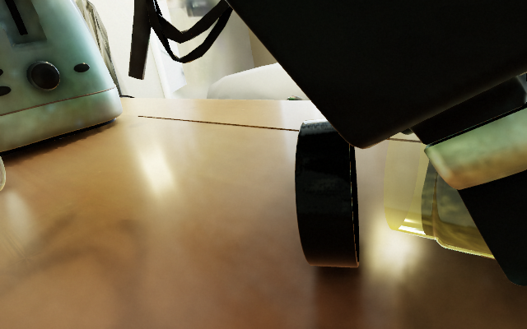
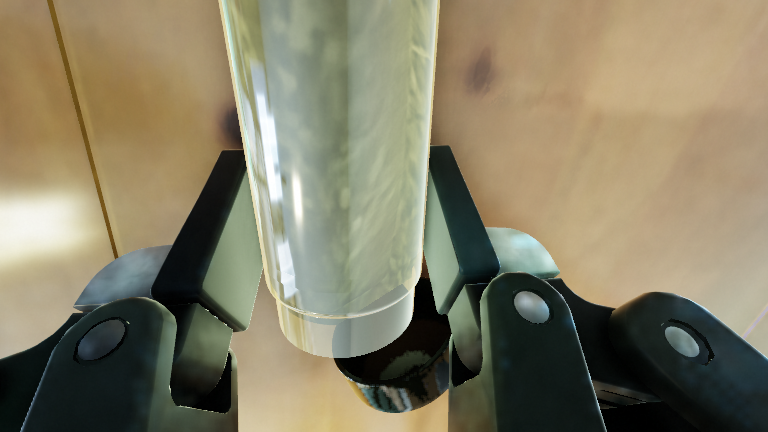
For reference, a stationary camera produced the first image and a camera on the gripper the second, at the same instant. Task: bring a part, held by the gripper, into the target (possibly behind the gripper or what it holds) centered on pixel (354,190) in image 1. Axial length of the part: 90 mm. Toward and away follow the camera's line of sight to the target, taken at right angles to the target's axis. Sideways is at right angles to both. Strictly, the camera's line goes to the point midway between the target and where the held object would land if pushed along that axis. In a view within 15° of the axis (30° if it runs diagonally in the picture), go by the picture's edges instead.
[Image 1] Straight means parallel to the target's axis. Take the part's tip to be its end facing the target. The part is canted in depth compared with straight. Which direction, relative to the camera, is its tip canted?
Away from the camera
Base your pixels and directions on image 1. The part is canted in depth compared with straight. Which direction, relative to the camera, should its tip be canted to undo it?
Toward the camera
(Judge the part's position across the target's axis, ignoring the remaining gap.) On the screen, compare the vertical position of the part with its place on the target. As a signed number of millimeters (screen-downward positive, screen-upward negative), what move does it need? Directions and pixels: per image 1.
+6.7 mm
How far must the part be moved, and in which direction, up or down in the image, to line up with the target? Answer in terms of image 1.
6.7 mm down
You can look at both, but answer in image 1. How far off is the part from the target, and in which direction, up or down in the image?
6.7 mm up
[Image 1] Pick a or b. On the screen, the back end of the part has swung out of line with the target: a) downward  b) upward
a
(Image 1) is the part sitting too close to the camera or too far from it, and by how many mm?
too far from the camera, 7.1 mm
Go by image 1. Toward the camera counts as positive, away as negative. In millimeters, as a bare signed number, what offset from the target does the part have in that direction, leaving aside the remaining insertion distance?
-7.1
